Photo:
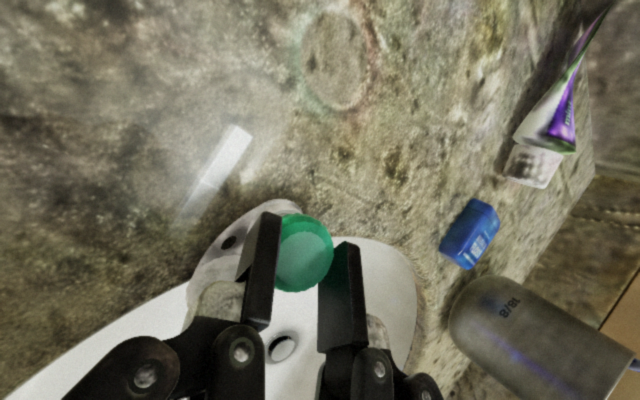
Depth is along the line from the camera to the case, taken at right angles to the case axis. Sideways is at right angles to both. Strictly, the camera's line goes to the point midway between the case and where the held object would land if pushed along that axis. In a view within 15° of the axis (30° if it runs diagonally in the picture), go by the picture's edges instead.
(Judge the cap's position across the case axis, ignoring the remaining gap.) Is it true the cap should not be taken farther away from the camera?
Yes

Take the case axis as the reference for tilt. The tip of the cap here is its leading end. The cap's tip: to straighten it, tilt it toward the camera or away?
Toward, by 14°.
